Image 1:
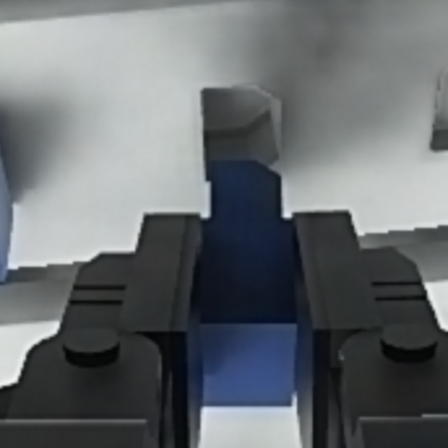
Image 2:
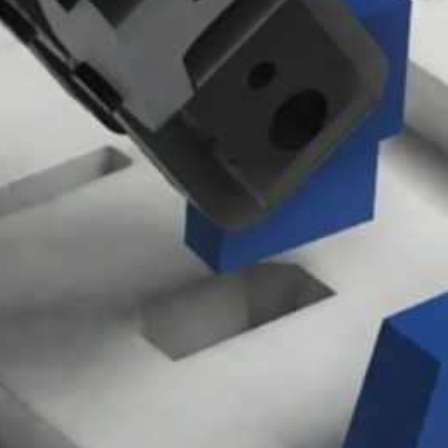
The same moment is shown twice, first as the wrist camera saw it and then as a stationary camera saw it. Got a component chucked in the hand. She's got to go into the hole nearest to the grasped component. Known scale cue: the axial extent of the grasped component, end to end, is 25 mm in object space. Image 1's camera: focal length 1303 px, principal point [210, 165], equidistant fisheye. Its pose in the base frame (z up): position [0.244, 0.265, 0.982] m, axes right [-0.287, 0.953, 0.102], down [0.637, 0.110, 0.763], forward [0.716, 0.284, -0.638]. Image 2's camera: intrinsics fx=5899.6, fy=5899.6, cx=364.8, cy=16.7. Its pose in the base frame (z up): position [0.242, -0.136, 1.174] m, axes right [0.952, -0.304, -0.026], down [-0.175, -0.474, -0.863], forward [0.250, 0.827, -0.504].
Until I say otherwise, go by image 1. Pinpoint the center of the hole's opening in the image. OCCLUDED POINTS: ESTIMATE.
[241, 134]
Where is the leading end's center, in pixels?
[244, 201]
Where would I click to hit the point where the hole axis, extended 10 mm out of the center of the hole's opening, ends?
[250, 192]
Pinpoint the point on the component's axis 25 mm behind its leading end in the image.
[247, 365]
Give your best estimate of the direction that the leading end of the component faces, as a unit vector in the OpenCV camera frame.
[0.00, -0.79, 0.62]
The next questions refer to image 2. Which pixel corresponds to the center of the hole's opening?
[225, 303]
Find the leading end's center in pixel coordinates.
[269, 222]
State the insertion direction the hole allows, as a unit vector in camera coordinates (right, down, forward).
[0.03, 0.86, 0.50]
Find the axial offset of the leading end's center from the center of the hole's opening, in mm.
7.3 mm
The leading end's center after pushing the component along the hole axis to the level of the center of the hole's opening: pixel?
[272, 287]
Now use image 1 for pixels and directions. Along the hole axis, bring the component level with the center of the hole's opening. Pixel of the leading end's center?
[238, 159]
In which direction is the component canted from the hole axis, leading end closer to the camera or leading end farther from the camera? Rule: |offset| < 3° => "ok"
ok
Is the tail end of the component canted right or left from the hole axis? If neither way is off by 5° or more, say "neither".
Left
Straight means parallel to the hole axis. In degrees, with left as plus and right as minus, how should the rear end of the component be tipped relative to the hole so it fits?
-6.1°
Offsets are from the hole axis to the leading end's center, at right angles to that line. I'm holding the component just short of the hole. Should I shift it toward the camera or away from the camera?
I should shift it toward the camera.
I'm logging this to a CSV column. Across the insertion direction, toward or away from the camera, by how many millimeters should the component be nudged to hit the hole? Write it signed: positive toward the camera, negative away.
5.1
